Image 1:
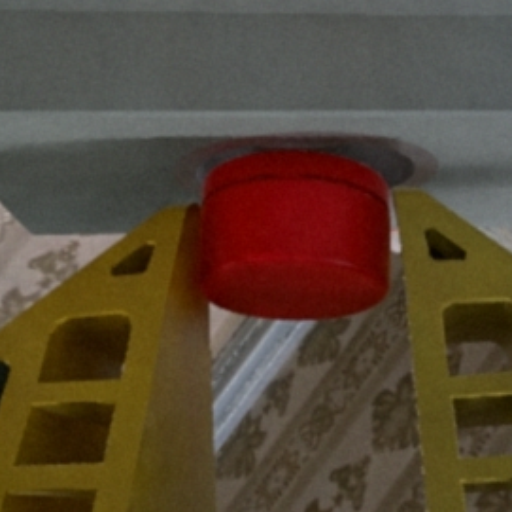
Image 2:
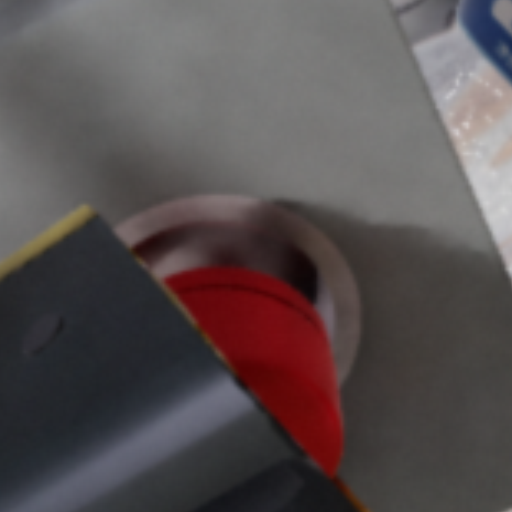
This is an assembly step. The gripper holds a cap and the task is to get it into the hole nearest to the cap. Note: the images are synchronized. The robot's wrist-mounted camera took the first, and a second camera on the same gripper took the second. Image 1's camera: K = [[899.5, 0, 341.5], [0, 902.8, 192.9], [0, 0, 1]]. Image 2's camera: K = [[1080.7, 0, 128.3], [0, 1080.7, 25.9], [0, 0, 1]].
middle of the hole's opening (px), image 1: (304, 175)
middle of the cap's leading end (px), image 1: (295, 192)
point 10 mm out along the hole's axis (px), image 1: (306, 237)
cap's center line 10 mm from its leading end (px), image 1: (293, 252)
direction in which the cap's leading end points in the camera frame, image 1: [0.00, -0.91, 0.42]
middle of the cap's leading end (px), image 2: (219, 352)
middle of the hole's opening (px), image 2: (209, 333)
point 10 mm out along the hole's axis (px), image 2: (220, 378)
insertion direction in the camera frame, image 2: [-0.07, -0.32, 0.95]
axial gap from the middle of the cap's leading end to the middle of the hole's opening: 3 mm
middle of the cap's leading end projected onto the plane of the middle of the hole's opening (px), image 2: (216, 340)
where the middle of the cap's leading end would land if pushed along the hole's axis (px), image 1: (295, 176)

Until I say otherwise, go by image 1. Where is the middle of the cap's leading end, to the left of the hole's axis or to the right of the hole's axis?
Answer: left

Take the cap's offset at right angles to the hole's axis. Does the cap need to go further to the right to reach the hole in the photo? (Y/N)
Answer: Y

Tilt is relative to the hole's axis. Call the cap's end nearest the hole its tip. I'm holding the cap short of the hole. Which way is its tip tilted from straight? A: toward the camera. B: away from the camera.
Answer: B

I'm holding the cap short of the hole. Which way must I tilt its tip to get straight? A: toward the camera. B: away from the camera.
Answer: A

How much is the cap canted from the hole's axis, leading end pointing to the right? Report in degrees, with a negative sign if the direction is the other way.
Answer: 3

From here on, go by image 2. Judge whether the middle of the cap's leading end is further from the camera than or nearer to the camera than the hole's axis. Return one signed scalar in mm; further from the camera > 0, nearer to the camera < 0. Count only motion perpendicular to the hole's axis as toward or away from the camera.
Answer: 1

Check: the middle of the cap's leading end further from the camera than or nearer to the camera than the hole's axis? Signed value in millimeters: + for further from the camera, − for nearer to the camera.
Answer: 1
